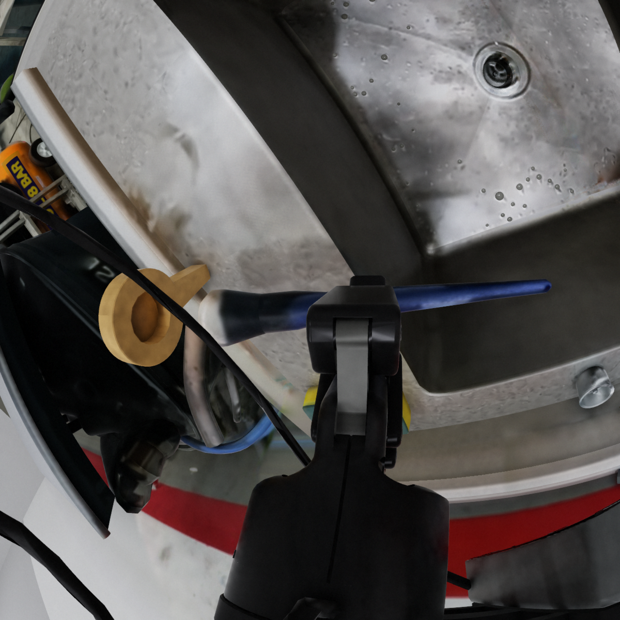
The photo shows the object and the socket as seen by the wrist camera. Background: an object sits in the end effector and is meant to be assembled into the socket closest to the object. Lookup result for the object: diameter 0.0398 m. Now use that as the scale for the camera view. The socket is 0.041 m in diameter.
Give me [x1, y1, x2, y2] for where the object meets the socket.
[80, 170, 370, 460]
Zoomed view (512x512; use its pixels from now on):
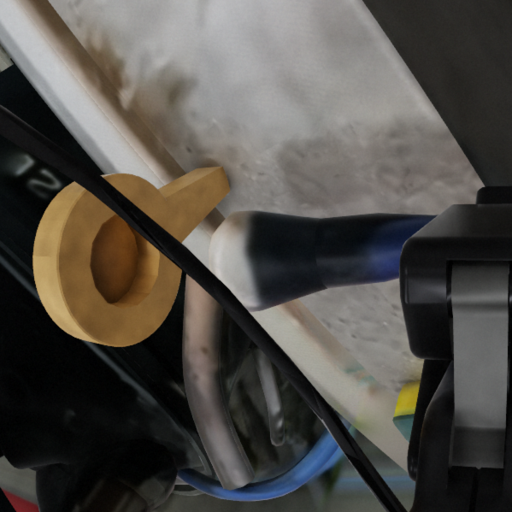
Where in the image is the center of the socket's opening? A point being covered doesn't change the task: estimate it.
(126, 260)
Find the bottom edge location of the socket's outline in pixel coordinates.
(125, 308)
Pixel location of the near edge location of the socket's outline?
(89, 258)
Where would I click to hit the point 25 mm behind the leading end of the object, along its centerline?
(285, 257)
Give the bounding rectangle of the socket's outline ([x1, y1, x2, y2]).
[90, 212, 159, 307]
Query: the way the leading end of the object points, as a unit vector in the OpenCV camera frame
[-0.99, 0.10, 0.14]
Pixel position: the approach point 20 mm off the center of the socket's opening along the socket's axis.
(158, 262)
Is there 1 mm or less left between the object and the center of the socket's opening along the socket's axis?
no
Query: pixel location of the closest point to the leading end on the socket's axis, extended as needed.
(207, 264)
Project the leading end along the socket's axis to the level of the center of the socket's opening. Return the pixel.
(146, 259)
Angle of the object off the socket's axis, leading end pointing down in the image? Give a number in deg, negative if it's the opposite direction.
7.3
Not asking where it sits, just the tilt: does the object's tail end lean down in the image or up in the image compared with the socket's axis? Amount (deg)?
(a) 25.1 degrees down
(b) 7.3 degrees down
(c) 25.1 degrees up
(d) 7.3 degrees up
d
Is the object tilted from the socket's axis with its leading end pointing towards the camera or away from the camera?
towards
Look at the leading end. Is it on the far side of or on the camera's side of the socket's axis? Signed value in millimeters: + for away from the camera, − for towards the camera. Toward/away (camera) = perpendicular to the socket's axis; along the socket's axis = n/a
11.8
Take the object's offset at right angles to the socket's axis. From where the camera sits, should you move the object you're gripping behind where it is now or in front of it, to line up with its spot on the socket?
In front
